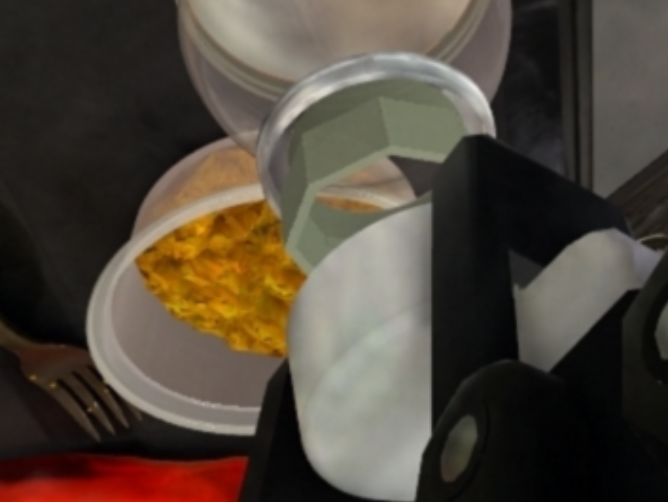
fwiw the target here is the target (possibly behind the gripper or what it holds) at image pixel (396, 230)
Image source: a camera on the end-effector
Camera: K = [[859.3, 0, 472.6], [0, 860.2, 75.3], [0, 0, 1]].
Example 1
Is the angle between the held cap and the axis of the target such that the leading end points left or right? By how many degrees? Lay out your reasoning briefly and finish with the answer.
Leading end at [436, 308]
10 mm back along its center line: [461, 380]
If it were straight, that would be at [454, 382]
The difference has a component of 7.1 px right
At about 9.4 px/mm, that's 7.1 / 9.4 = 0.8 mm
Its tail end leans asin(0.8 / 10) = 5° that way, so its leading end points left
=> Left, 5 deg

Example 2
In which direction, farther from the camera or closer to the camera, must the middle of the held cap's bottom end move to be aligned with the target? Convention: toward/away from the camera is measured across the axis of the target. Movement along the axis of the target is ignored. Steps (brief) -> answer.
Leading end at [436, 308], target at [396, 230]
Gap along the axis ≈ 15.5 mm
Pushed straight on, it lands at [413, 214]
Its miss has a component of 11.6 px closer to the camera
Scale that way ≈ 5.36 px/mm
Offset = 11.6 / 5.36 = 2.2 mm
=> Farther

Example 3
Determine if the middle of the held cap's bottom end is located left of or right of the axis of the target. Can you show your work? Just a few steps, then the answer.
Leading end at [436, 308], target at [396, 230]
Gap along the axis ≈ 15.5 mm
Pushed straight on, it lands at [413, 214]
Its miss has a component of 20.5 px right
Scale that way ≈ 7.7 px/mm
Offset = 20.5 / 7.7 = 2.7 mm
=> Right

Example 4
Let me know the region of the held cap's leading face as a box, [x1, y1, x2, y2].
[285, 195, 573, 403]

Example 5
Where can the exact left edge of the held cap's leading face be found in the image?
[289, 356]

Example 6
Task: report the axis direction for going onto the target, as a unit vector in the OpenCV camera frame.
[-0.23, -0.58, 0.79]

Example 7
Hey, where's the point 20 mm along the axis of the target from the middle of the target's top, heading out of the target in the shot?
[424, 357]
